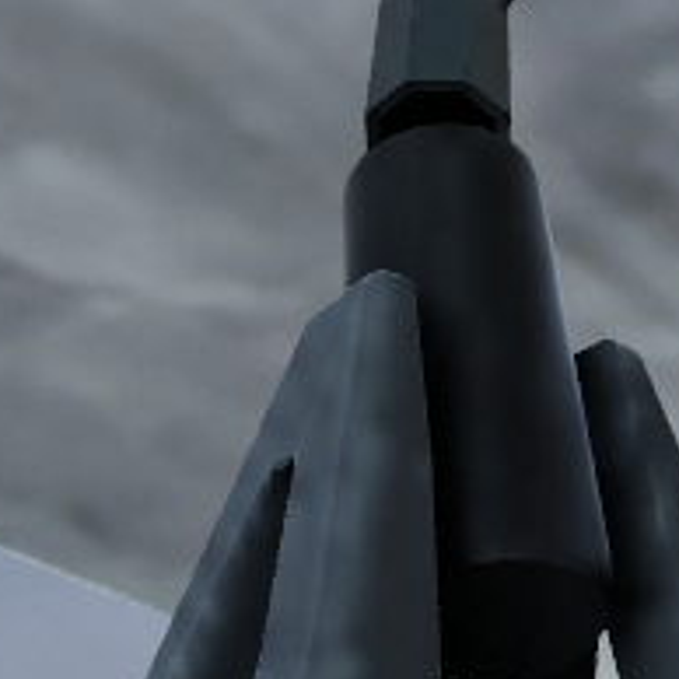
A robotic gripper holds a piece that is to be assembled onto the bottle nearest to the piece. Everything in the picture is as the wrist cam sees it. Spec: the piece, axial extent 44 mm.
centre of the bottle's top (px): (438, 139)
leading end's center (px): (440, 199)
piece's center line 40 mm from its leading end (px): (487, 574)
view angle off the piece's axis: 45 degrees
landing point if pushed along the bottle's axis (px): (442, 172)
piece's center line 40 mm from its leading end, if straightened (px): (422, 563)
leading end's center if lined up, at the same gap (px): (436, 164)
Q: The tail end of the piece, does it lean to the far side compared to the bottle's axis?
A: yes
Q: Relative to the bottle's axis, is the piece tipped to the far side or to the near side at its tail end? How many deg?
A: far side, 2 degrees
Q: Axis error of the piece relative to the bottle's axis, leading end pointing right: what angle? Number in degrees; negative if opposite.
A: -7
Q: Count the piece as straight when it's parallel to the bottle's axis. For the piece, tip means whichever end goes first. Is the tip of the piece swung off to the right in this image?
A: No.
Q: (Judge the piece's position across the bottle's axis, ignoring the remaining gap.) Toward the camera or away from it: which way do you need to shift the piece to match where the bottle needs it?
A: Toward
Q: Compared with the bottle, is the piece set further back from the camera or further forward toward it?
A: Further back
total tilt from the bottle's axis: 7 degrees
